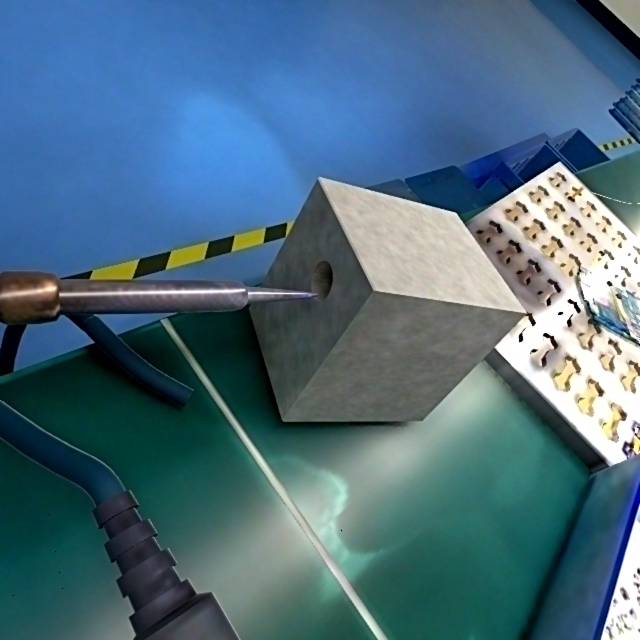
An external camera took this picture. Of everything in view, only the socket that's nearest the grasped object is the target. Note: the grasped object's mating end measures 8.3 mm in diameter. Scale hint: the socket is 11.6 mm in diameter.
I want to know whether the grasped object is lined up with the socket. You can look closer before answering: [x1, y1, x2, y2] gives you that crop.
[220, 230, 370, 380]
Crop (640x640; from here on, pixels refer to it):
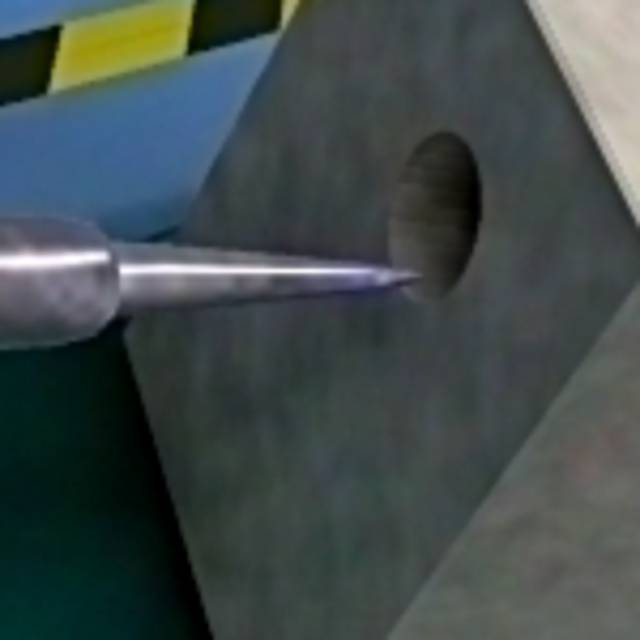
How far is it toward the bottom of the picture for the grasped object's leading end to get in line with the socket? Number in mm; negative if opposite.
-4.0
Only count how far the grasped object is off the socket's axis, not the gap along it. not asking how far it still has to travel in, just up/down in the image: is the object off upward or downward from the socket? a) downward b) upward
a
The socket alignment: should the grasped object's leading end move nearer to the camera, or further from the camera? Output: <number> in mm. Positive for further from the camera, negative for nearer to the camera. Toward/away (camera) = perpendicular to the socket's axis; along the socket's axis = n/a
2.5
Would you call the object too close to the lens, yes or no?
Yes
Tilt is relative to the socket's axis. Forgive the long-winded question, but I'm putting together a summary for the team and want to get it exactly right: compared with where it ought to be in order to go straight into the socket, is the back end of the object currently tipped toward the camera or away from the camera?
Away
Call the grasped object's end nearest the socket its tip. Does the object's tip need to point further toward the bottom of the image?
Yes
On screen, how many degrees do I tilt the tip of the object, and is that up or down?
8°, down
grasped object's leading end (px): (420, 276)
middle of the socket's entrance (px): (433, 217)
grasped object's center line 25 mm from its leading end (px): (44, 280)
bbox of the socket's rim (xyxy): [389, 131, 481, 303]
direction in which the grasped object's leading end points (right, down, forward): [0.93, -0.03, 0.38]
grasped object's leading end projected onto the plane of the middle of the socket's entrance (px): (444, 280)
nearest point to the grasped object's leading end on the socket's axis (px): (409, 213)
